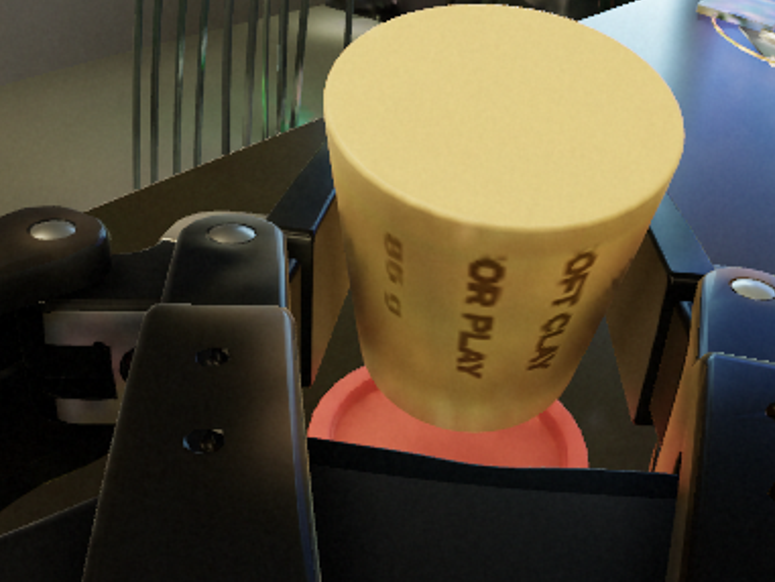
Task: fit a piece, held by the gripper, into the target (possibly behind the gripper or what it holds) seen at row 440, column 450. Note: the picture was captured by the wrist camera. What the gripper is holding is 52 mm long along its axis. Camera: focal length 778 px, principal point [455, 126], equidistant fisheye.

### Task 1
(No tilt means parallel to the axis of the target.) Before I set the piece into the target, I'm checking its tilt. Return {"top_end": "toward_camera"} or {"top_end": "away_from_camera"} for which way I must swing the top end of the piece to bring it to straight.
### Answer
{"top_end": "away_from_camera"}
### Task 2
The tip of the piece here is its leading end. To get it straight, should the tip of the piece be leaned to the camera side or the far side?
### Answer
Lean it 16.8° to the camera side.
